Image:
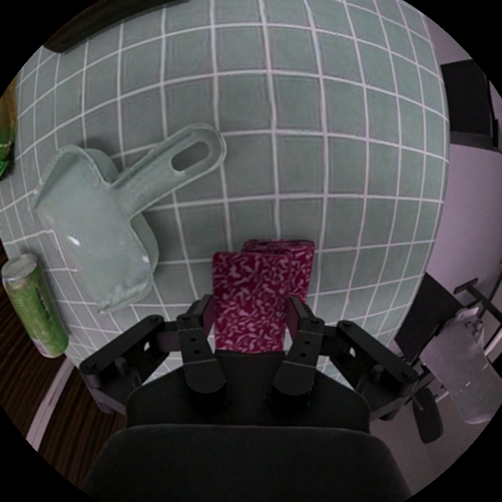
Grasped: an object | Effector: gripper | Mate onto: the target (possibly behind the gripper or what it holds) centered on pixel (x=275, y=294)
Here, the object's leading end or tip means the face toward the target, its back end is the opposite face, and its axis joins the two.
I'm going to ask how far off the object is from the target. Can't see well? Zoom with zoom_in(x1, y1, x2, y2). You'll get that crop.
zoom_in(130, 170, 370, 410)
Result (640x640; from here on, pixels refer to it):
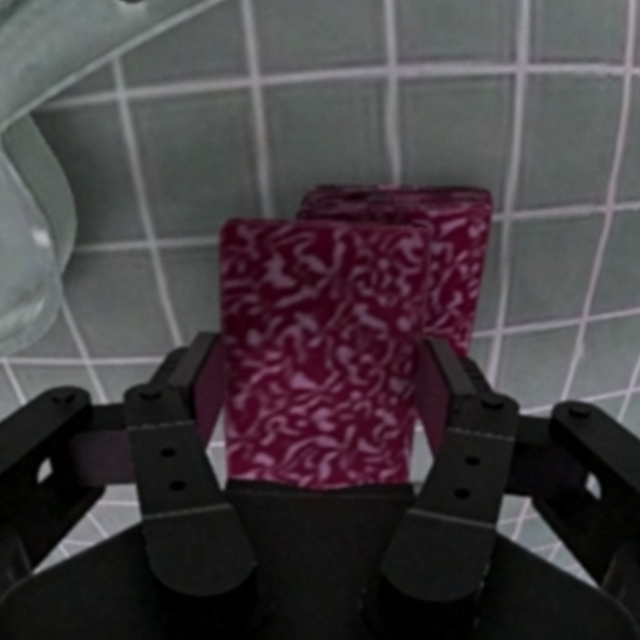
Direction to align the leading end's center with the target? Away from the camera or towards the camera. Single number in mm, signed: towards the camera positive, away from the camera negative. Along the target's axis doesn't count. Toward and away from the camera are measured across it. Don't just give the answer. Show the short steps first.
Leading end at (322, 372), target at (388, 332)
Gap along the axis ≈ 17.9 mm
Pushed straight on, it lands at (318, 334)
Its miss has a component of 10.8 px towards the camera
Scale that way ≈ 2.43 px/mm
Offset = 10.8 / 2.43 = 4.4 mm
Final answer: -4.4
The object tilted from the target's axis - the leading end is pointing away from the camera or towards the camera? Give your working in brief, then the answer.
If it were straight, the object would be seen about 43° from end-on
It's seen about 25° from end-on
Its back end leans 43 - 25 = 18° towards the camera, so its leading end points away from the camera
Final answer: away
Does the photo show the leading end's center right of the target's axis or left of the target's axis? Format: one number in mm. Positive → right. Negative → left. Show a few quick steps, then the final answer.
Leading end at (322, 372), target at (388, 332)
Gap along the axis ≈ 17.9 mm
Pushed straight on, it lands at (318, 334)
Its miss has a component of 69.2 px left
Scale that way ≈ 3.17 px/mm
Offset = 69.2 / 3.17 = 21.8 mm
Final answer: -21.8
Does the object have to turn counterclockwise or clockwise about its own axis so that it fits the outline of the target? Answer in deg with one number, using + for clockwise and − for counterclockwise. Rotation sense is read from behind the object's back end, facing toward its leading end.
-1
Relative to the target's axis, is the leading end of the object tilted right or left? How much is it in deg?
1° right
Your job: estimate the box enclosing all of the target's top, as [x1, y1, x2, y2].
[297, 205, 496, 428]
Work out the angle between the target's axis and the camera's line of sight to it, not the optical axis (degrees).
40
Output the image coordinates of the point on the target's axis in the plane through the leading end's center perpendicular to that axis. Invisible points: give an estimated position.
(398, 370)
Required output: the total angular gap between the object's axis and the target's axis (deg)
19
